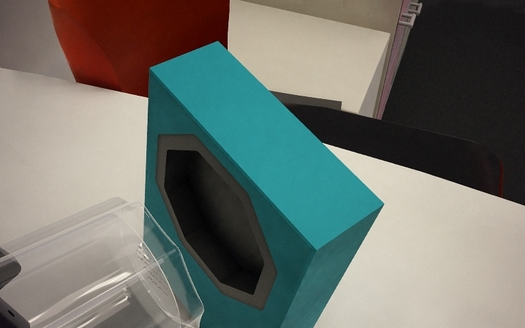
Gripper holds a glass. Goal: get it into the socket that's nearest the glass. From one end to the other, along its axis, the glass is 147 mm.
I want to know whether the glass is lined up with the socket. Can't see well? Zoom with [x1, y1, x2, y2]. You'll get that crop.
[10, 18, 320, 328]
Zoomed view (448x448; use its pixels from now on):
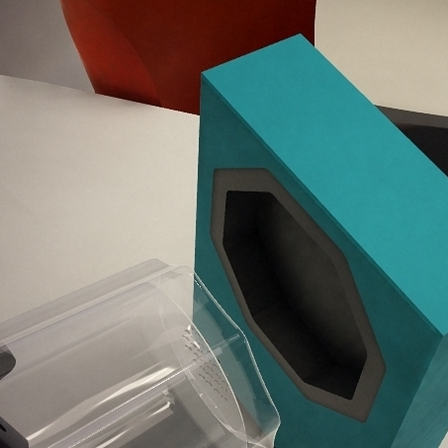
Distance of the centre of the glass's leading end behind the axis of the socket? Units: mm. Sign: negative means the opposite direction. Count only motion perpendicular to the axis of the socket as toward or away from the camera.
5
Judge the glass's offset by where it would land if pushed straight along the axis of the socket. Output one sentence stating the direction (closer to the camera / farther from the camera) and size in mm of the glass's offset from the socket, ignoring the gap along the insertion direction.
The glass is 5 mm farther from the camera.
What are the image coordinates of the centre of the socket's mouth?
(288, 294)
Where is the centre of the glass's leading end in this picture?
(214, 356)
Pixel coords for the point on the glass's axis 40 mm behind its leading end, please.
(91, 430)
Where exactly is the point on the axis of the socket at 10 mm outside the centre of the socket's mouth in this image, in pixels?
(261, 309)
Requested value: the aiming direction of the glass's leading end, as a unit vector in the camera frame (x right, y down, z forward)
[0.76, -0.42, 0.50]
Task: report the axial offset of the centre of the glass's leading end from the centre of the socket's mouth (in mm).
28 mm
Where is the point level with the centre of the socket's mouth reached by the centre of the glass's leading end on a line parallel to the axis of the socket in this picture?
(290, 311)
